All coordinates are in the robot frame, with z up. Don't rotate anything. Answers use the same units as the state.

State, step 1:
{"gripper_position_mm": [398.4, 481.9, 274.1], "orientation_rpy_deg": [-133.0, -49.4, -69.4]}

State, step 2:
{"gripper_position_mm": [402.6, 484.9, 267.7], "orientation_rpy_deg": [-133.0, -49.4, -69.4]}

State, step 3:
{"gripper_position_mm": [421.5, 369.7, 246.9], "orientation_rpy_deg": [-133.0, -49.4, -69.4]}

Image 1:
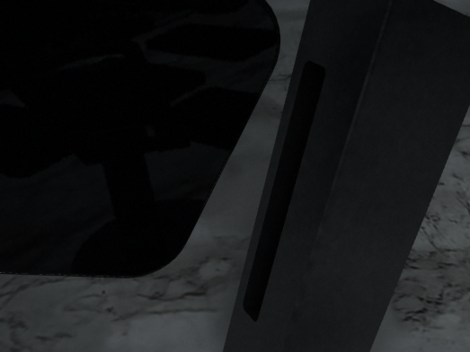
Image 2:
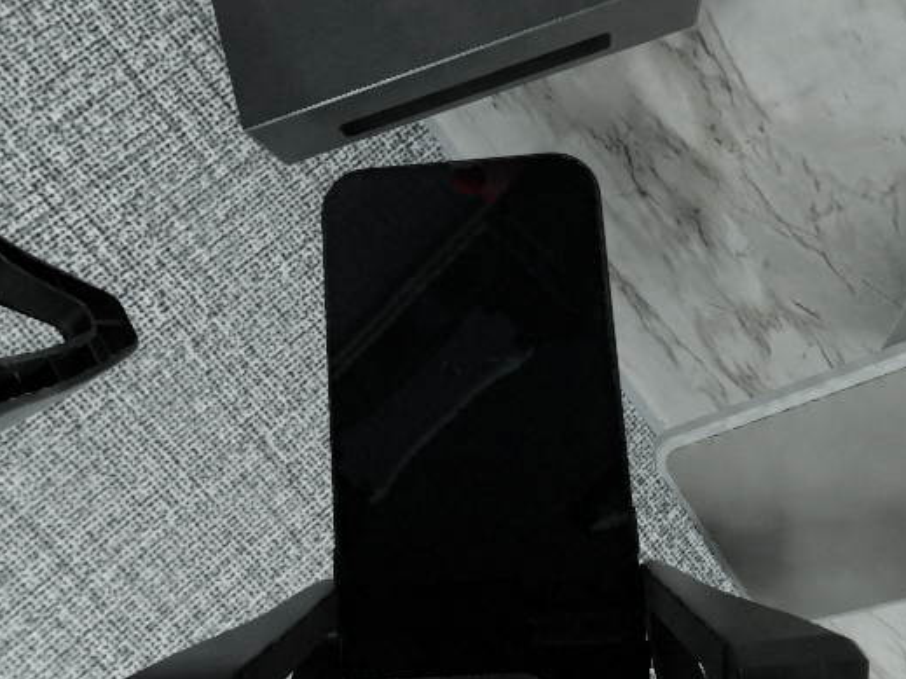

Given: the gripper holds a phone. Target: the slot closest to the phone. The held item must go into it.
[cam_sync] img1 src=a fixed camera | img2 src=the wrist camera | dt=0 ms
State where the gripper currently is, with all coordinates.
[421.5, 369.7, 246.9]
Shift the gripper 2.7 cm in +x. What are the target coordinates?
[448.5, 369.7, 246.9]
